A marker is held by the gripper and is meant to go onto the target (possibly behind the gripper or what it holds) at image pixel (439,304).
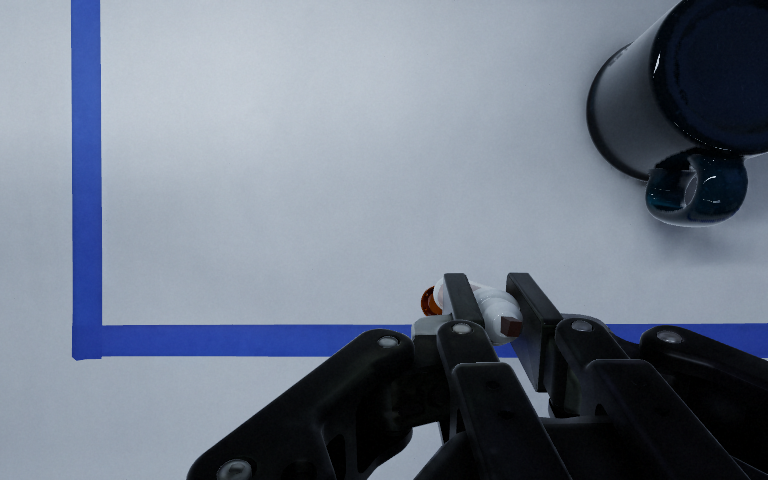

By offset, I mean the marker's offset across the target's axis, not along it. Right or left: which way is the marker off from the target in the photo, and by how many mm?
Right, 6 mm
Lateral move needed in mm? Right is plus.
-6 mm
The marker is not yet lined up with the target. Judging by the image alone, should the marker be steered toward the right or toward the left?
Toward the left
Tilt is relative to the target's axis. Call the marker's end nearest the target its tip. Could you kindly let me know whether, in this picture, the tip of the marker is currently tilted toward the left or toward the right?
The tip is tilted toward the left.
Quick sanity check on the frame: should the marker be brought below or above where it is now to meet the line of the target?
Below
